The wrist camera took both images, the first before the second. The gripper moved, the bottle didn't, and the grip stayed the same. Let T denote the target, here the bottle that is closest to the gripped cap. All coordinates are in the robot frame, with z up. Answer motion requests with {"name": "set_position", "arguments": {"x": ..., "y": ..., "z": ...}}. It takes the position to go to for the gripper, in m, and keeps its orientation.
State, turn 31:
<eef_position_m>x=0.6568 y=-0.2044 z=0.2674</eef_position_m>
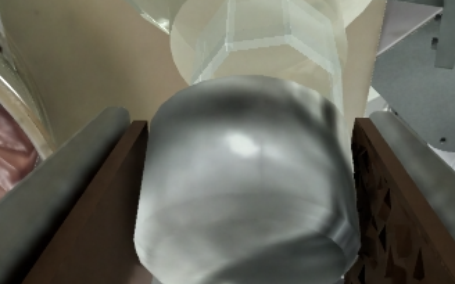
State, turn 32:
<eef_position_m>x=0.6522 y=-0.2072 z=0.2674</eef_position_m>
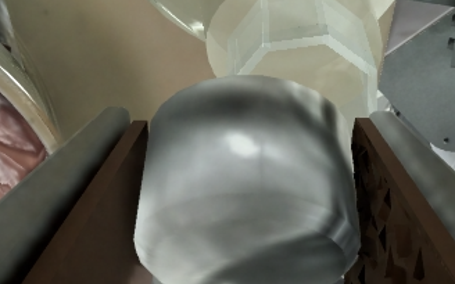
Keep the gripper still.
{"name": "set_position", "arguments": {"x": 0.6522, "y": -0.2072, "z": 0.2674}}

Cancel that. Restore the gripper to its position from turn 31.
{"name": "set_position", "arguments": {"x": 0.6568, "y": -0.2044, "z": 0.2674}}
